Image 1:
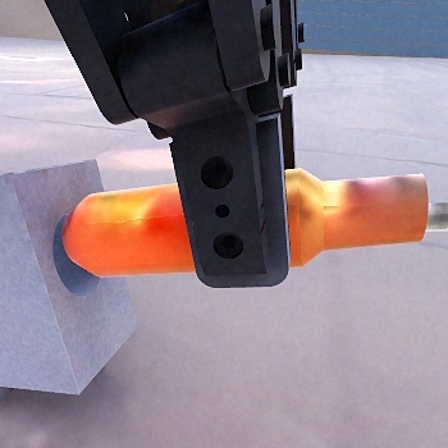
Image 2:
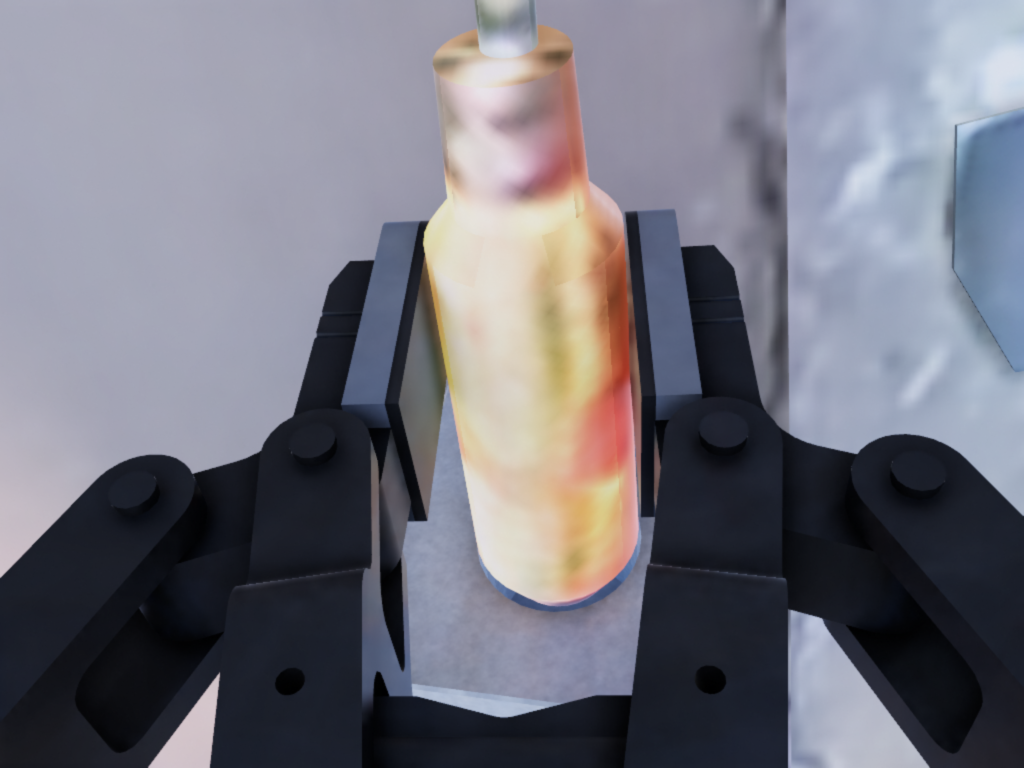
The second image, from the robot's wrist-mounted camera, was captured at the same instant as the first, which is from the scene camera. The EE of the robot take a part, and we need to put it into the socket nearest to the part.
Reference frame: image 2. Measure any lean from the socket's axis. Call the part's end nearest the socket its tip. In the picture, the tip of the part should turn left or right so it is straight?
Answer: right
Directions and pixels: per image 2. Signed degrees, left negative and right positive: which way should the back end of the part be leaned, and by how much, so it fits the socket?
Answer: -2°
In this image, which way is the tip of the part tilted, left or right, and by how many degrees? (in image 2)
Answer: Left, 2 degrees
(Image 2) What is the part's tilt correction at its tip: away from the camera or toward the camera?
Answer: The tip needs 4° away from the camera.
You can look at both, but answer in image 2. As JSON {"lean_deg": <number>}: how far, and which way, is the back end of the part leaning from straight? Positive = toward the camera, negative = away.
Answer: {"lean_deg": -4}
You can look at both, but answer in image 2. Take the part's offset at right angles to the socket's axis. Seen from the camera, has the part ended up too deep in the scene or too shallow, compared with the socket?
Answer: Too shallow
